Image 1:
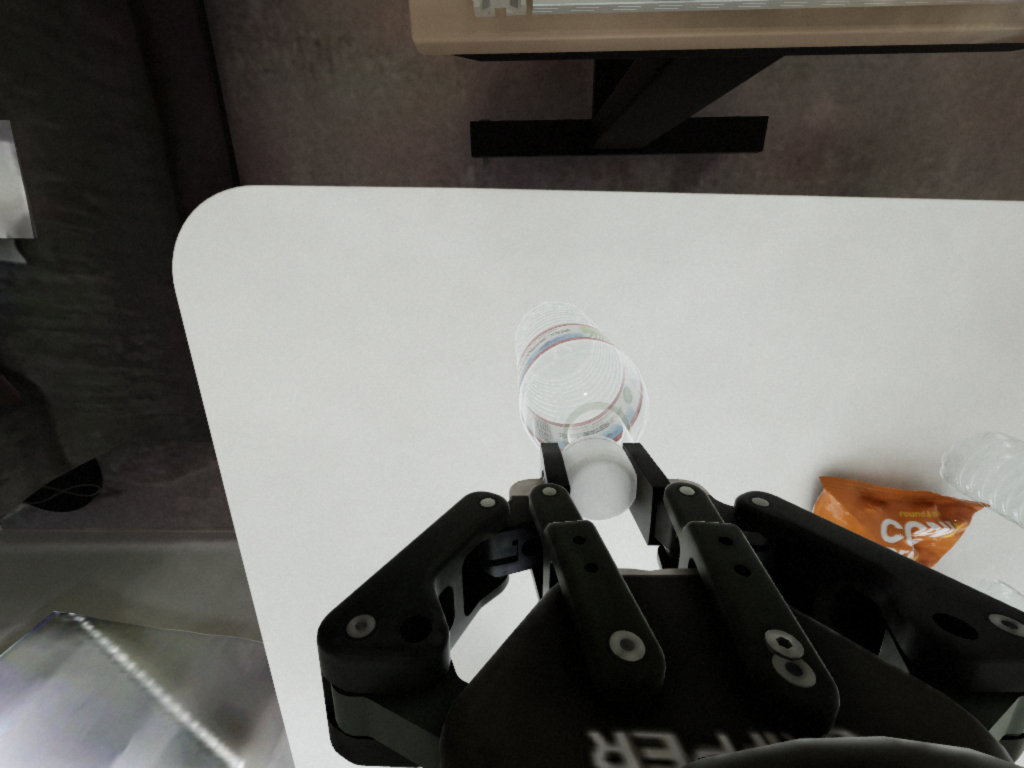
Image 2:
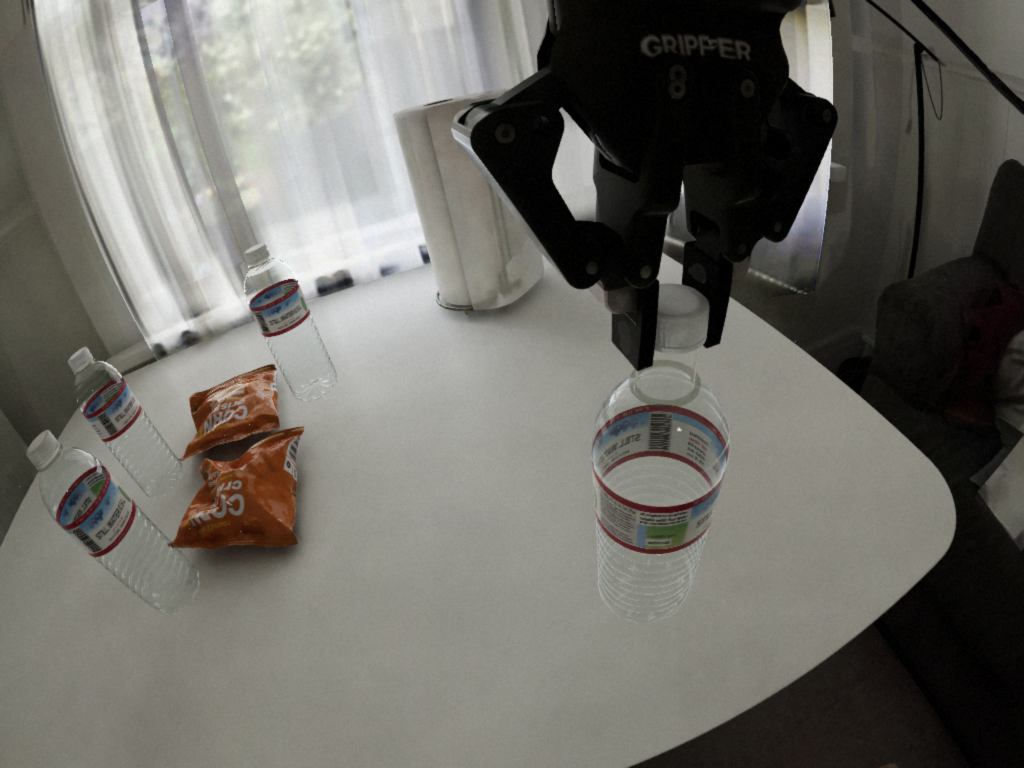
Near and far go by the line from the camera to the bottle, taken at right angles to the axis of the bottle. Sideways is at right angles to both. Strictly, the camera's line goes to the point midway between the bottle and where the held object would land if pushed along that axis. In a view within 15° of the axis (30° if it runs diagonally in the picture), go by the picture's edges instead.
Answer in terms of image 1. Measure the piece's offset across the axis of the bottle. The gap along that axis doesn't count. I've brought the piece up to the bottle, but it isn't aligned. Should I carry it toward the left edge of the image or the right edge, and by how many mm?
The right edge, 6.9 mm
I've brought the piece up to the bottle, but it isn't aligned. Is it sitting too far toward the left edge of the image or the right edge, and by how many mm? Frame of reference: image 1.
The left edge, 6.9 mm
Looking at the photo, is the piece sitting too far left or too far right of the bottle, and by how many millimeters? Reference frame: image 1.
Too far left, 6.9 mm
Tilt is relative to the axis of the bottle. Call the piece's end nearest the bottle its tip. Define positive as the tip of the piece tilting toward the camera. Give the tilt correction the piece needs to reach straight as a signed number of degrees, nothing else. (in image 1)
3
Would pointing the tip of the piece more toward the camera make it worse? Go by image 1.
No
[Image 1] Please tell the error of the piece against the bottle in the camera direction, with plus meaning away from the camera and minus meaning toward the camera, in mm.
+2.6 mm
